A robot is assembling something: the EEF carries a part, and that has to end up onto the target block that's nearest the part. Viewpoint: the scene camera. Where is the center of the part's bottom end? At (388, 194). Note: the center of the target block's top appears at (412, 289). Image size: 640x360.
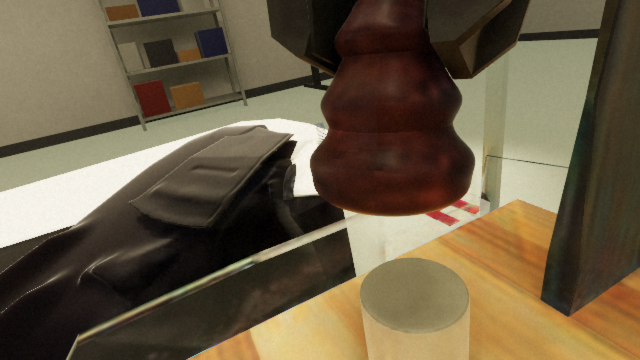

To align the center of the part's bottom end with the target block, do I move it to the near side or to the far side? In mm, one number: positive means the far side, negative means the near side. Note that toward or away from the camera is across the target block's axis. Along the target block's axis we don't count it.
6

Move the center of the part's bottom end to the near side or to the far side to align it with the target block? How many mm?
6 mm to the far side

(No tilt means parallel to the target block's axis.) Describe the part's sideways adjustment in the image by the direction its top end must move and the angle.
Left, 4.4°

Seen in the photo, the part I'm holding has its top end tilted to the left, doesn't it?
No

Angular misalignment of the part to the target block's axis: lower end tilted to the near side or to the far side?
near side

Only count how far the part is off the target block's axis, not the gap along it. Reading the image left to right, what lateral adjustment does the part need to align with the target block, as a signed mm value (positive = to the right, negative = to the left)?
+4 mm

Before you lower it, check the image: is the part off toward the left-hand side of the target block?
Yes

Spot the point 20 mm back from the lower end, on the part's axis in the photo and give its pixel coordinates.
(388, 100)

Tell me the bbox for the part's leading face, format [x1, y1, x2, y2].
[320, 175, 463, 221]

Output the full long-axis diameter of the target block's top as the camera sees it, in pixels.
110

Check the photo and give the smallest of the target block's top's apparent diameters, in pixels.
76

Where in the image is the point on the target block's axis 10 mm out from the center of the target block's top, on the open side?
(410, 259)

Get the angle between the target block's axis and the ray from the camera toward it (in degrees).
47.5

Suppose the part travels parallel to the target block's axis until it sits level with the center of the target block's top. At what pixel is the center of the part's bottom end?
(398, 305)

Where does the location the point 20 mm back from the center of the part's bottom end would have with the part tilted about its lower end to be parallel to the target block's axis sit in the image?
(380, 103)
